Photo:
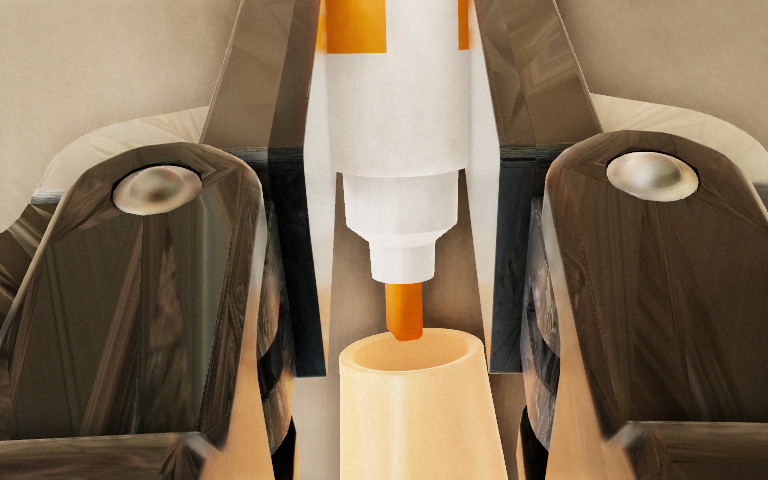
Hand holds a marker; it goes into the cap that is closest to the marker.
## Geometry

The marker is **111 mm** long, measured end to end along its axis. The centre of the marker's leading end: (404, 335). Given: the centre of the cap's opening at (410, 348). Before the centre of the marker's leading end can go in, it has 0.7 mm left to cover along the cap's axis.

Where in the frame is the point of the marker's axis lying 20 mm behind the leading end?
(400, 157)

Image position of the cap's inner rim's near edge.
(412, 368)

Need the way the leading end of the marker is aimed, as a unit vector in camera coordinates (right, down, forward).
[0.03, 0.97, 0.23]

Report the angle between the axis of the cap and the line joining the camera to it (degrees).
72

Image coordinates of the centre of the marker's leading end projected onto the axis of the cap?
(410, 343)

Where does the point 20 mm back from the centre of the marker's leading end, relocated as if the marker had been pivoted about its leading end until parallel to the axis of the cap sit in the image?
(387, 157)

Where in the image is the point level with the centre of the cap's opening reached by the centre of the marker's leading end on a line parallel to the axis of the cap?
(405, 341)

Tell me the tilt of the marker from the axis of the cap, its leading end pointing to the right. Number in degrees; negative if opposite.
-4

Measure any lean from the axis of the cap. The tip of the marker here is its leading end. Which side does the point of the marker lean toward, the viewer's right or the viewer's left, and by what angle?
The viewer's left, 4°

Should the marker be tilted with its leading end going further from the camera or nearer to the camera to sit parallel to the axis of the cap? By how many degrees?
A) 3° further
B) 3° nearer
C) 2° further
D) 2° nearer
B

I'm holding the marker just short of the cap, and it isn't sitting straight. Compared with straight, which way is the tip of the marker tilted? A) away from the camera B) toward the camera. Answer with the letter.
A

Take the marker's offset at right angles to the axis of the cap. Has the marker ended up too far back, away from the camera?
Yes

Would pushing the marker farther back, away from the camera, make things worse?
Yes
